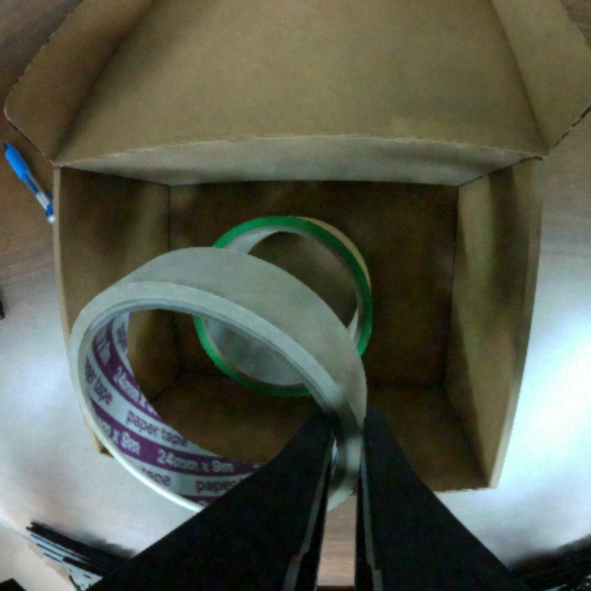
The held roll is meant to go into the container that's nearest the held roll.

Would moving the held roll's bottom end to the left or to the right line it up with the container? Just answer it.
Right
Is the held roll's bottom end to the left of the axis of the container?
Yes
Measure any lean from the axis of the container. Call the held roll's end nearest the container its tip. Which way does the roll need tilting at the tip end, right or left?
Left
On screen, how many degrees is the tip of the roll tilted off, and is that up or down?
11.8°, up
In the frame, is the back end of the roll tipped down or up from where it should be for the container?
down
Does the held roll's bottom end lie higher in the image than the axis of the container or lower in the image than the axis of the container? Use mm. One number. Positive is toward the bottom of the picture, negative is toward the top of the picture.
11
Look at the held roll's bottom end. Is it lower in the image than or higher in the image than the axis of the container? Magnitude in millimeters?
11 mm lower
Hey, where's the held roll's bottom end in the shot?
[226, 384]
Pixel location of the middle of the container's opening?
[256, 339]
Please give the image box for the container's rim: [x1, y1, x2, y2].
[59, 156, 534, 488]
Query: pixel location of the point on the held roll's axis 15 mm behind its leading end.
[209, 415]
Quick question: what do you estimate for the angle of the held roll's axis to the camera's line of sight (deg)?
44.5
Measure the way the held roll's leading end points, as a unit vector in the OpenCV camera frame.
[0.00, -0.39, 0.92]
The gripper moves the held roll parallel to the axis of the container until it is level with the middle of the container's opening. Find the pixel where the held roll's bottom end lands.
[239, 368]
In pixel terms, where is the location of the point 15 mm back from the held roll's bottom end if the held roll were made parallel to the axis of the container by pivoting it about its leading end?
[208, 406]
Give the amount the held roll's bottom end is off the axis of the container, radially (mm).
13
